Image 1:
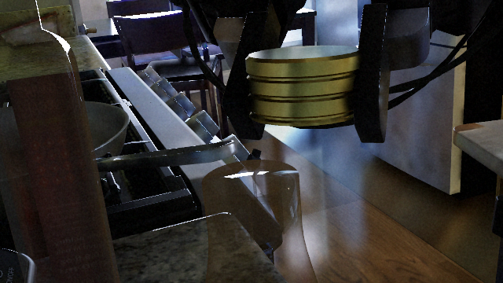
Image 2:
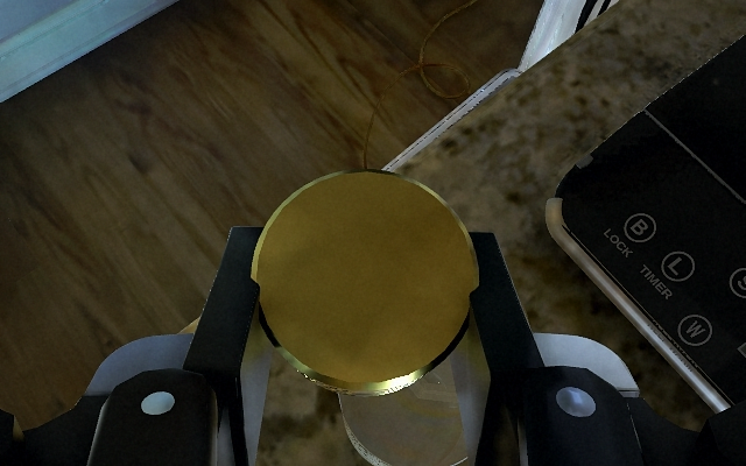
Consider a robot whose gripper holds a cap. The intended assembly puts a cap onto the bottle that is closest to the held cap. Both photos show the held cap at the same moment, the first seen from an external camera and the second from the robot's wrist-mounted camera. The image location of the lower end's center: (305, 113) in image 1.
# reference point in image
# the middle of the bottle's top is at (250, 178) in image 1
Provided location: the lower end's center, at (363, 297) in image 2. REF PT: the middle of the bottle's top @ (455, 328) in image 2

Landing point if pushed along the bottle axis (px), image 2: (362, 327)
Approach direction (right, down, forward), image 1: [0.09, 0.94, 0.34]
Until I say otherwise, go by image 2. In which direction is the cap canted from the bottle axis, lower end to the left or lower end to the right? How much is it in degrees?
0 degrees
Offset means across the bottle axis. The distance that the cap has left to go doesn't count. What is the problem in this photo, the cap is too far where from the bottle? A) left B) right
A
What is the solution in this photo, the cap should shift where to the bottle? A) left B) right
B
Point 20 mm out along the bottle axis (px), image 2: (472, 302)
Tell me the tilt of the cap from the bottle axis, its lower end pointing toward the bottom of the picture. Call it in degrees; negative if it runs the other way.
-5
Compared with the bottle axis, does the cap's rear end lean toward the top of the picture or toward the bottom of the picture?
Down
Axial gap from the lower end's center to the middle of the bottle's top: 22.8 mm
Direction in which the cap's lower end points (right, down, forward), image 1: [0.06, 0.96, 0.26]
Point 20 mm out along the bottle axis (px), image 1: (244, 120)
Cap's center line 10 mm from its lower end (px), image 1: (304, 80)
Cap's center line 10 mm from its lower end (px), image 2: (364, 284)
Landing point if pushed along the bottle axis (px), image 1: (309, 181)
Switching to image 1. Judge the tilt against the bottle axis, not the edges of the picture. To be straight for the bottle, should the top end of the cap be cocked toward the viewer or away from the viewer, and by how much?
Toward the viewer, 5°
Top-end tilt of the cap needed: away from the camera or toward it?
The top end needs tilting 5° toward the camera.
